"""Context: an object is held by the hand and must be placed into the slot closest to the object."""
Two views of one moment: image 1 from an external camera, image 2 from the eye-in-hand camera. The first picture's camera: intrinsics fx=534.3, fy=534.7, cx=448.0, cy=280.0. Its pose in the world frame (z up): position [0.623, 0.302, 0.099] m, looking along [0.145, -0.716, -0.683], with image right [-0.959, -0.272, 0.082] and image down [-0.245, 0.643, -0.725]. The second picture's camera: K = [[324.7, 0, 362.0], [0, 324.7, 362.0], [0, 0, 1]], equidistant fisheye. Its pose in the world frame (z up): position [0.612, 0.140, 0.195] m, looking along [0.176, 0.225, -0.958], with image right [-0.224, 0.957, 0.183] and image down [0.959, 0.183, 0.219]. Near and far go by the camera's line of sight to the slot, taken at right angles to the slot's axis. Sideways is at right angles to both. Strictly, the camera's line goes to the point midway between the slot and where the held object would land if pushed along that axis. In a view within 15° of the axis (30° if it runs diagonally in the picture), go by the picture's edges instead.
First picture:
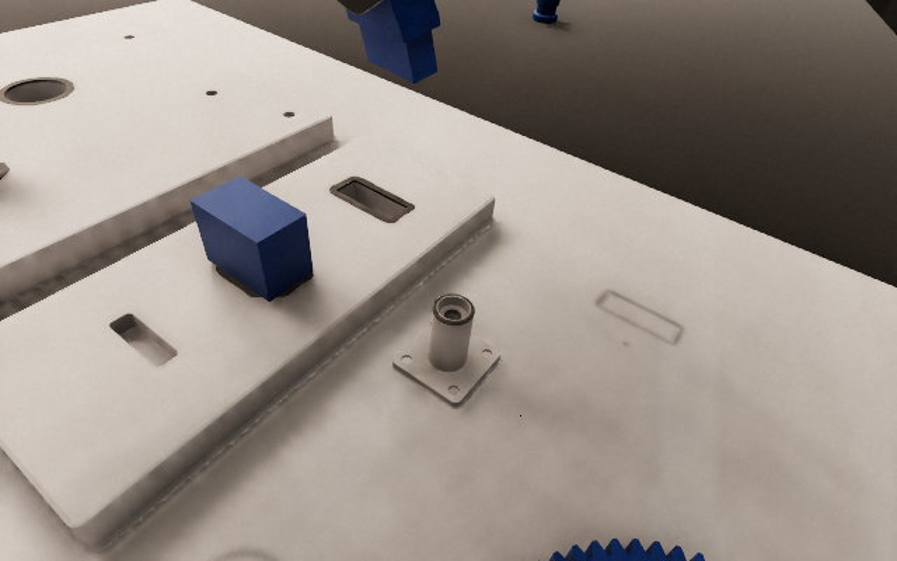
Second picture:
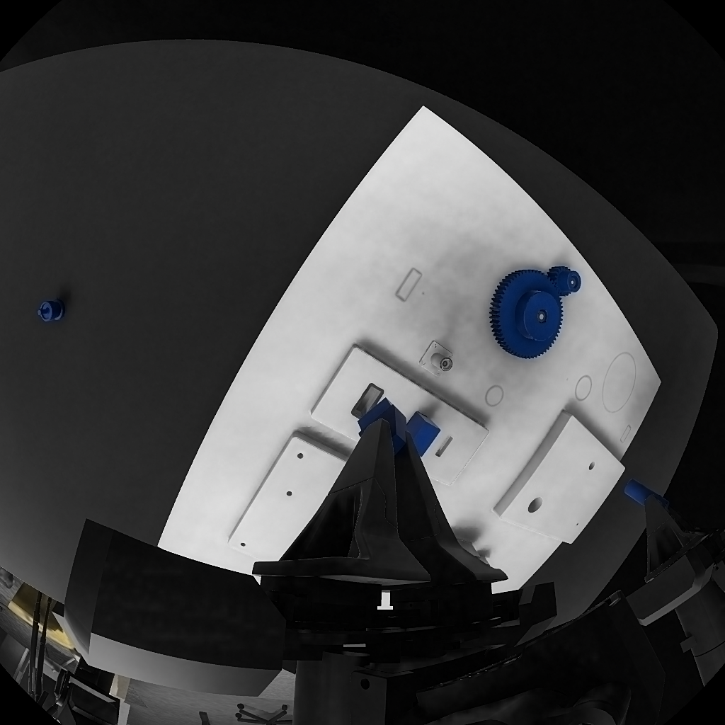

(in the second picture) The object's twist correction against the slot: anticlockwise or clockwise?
The twist correction is anticlockwise.
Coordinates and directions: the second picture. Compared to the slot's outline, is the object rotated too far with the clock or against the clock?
with
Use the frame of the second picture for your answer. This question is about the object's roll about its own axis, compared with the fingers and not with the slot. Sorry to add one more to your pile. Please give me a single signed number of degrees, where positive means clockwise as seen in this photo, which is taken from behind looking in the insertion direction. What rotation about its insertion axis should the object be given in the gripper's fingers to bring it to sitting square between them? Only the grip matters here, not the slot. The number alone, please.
-13
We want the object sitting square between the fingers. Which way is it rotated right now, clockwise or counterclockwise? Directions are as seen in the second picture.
Right now it's rotated clockwise, by 13°.
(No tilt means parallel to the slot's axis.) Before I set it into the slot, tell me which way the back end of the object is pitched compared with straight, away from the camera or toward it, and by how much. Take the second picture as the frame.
Away from the camera by 13°
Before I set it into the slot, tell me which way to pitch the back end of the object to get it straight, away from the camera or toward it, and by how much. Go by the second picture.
Toward the camera by 13°
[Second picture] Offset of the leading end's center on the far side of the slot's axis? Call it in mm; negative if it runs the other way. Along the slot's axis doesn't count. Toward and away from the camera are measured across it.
-7.7
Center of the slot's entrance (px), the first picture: [371, 198]
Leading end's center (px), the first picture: [401, 65]
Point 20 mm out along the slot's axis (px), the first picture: [370, 130]
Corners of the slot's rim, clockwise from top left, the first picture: [335, 190], [354, 179], [408, 206], [390, 219]
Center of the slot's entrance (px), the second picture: [367, 402]
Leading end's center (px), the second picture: [375, 413]
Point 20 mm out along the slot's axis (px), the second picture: [374, 414]
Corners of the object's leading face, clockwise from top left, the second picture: [357, 421], [385, 397], [393, 404], [365, 428]
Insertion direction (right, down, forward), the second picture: [-0.18, -0.22, 0.96]
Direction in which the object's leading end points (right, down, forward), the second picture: [-0.26, -0.41, 0.87]
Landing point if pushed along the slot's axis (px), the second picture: [362, 391]
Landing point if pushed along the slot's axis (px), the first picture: [399, 194]
